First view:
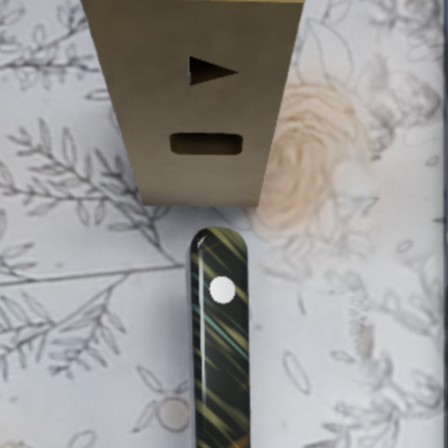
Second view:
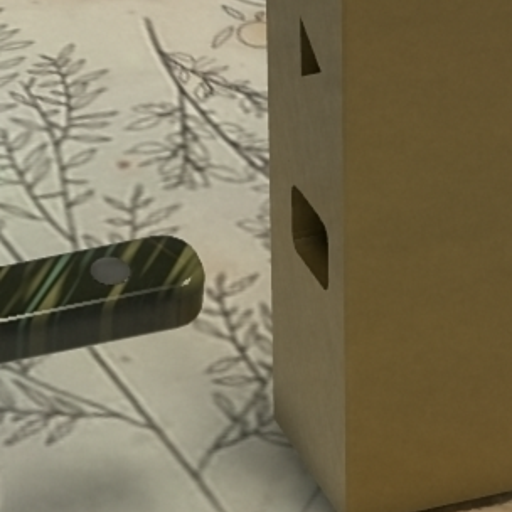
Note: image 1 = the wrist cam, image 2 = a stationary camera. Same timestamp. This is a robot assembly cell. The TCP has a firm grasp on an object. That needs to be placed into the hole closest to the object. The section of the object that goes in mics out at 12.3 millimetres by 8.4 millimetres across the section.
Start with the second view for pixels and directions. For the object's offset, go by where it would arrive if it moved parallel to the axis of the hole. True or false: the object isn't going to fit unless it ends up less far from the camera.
False

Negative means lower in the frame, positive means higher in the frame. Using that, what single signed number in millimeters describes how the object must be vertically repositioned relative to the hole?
+2 mm
